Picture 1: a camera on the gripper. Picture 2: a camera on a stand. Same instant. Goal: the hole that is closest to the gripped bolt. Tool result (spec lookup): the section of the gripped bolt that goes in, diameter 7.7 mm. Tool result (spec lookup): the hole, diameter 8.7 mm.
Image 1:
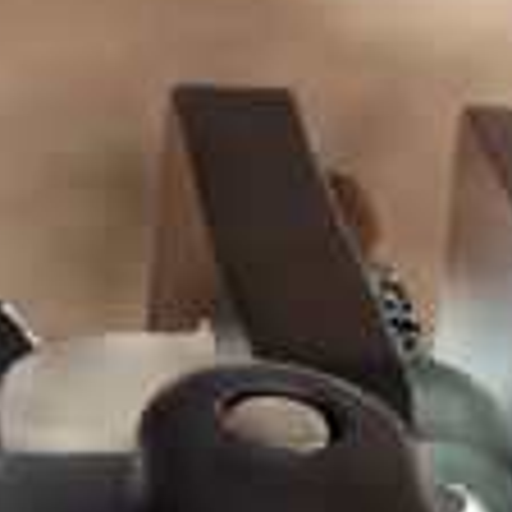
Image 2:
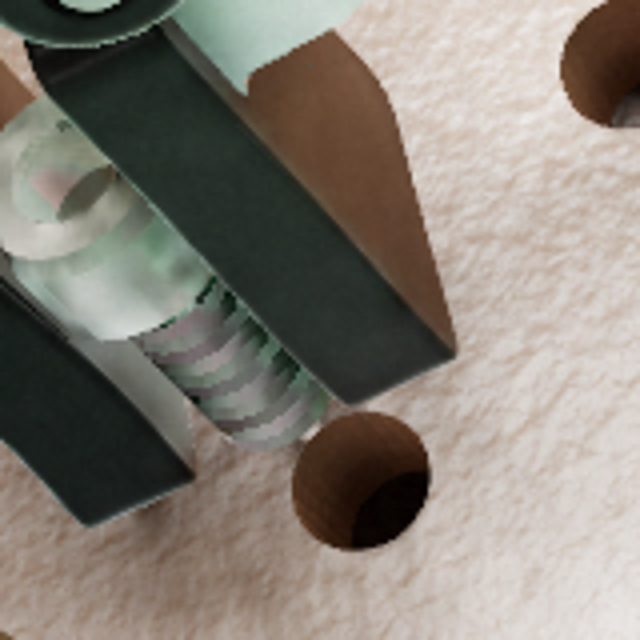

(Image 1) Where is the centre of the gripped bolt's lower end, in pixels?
(343,315)
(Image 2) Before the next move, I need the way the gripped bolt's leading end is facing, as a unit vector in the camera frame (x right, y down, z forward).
[0.43, 0.42, 0.80]
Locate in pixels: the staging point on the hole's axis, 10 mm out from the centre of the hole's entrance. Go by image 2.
(307,428)
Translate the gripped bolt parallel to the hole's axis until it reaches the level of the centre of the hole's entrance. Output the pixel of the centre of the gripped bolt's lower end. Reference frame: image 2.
(335,452)
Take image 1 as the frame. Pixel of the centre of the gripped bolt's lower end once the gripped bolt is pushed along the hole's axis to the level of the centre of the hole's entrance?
(303,197)
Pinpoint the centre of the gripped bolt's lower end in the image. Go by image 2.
(274,392)
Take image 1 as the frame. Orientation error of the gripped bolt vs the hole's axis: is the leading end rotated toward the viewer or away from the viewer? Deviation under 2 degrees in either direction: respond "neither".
Away
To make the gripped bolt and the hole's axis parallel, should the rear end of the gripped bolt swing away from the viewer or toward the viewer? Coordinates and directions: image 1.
Away
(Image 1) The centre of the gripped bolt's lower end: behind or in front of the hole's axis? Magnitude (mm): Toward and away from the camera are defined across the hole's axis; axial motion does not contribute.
In front, 2.6 mm
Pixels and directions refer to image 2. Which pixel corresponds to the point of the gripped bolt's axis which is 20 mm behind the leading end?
(108,215)
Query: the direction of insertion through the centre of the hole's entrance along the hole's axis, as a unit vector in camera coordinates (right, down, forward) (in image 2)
[0.30, 0.26, 0.92]
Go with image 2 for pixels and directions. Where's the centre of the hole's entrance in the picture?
(360,481)
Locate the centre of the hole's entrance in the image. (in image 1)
(313,228)
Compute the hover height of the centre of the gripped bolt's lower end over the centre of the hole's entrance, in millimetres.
11.1 mm
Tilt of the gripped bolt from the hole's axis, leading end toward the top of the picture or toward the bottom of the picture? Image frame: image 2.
Down
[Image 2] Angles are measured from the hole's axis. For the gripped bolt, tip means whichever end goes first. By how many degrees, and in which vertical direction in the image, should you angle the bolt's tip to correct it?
11° up
